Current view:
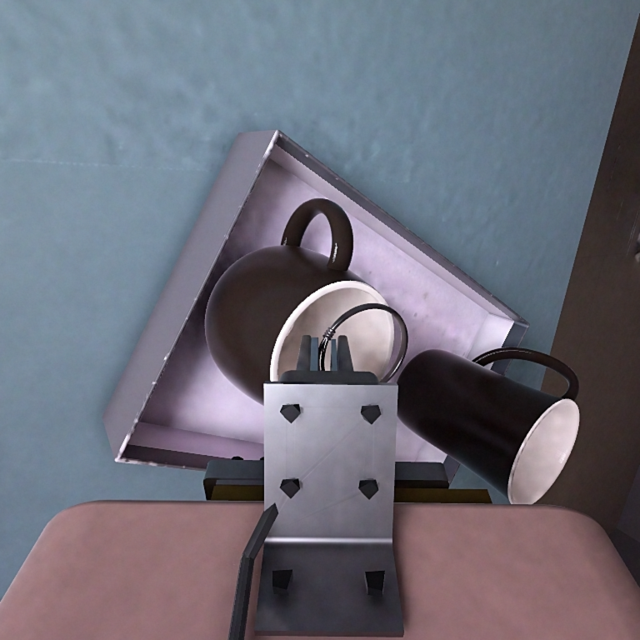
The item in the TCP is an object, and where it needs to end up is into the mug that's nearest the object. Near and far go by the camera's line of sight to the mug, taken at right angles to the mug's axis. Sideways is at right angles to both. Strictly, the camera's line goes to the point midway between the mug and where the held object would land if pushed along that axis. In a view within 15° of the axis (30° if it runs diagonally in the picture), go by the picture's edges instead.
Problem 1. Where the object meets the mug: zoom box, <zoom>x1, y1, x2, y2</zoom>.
<zoom>190, 180, 500, 490</zoom>
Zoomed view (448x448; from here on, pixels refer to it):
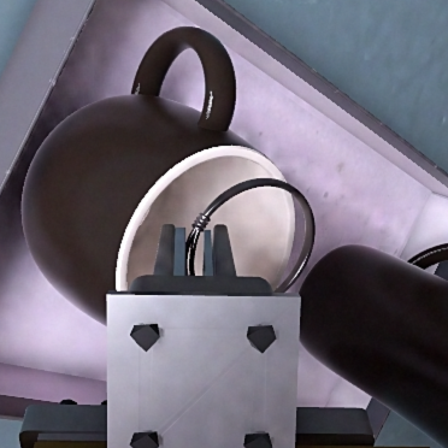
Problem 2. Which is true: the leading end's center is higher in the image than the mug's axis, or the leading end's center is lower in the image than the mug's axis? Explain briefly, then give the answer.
Leading end at [246, 247], mug at [215, 254]
Gap along the axis ≈ 10.4 mm
Pushed straight in, it lands at [225, 235]
Its miss has a component of 22.0 px toward the top of the picture
Scale that way ≈ 3.11 px/mm
Offset = 22.0 / 3.11 = 7.1 mm
So: higher
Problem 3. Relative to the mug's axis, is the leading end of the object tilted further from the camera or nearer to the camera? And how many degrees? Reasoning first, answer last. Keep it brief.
If it were straight, the object would be seen about 47° from end-on
It's seen about 42° from end-on
Its rear end leans 47 - 42 = 5° nearer to the camera, so its leading end points further from the camera
So: 5 degrees further
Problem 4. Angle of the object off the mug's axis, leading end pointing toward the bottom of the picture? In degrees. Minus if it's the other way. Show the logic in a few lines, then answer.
Leading end at [246, 247]
10 mm back along its center line: [264, 261]
If it were straight, that would be at [268, 259]
The difference has a component of 4.0 px toward the bottom of the picture
At about 3.36 px/mm, that's 4.0 / 3.36 = 1.2 mm
Its rear end leans asin(1.2 / 10) = 7° that way, so its leading end points toward the top of the picture
So: -7
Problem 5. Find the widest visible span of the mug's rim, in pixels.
204
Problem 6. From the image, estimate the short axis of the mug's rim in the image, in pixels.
144
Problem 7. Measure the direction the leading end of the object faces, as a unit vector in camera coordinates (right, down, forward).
[-0.45, -0.37, 0.82]
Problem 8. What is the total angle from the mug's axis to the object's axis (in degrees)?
9
